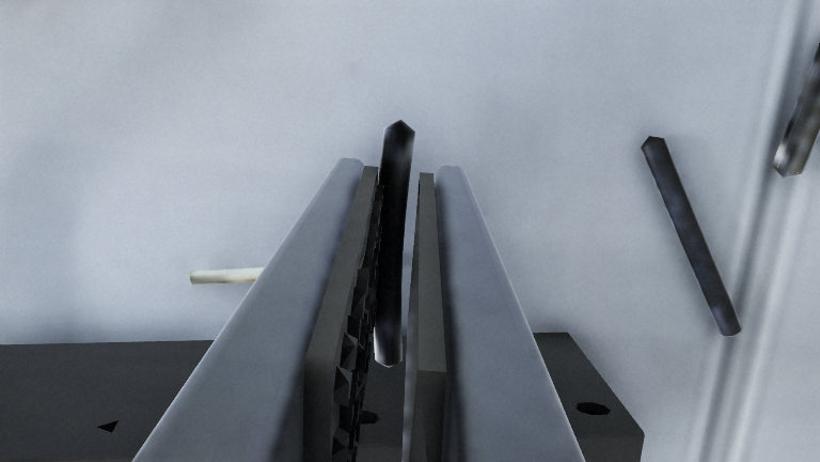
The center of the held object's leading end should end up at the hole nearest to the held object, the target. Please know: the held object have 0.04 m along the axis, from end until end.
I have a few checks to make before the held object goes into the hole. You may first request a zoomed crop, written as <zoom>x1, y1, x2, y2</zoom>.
<zoom>220, 112, 570, 462</zoom>
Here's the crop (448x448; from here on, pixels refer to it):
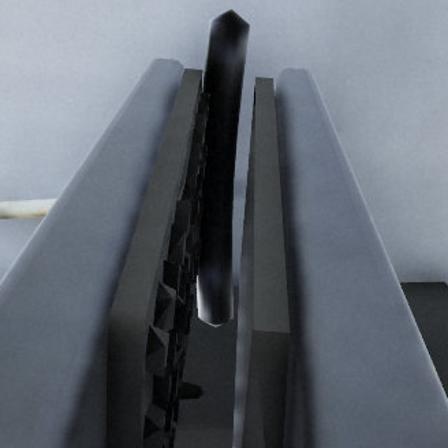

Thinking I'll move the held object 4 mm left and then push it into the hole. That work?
Yes. It's already straight, so go ahead.

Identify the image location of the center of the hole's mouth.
x=181, y=390

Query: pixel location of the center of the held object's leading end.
x=214, y=327

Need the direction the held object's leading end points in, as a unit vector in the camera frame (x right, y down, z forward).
[-0.05, 0.94, 0.34]

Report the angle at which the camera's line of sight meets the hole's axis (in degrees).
55

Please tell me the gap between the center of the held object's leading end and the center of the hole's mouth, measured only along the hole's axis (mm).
9

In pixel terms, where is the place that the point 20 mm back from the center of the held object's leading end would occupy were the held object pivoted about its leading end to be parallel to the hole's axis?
x=218, y=177

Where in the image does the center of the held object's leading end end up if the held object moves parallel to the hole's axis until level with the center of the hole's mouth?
x=213, y=390

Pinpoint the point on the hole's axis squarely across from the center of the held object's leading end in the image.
x=181, y=327
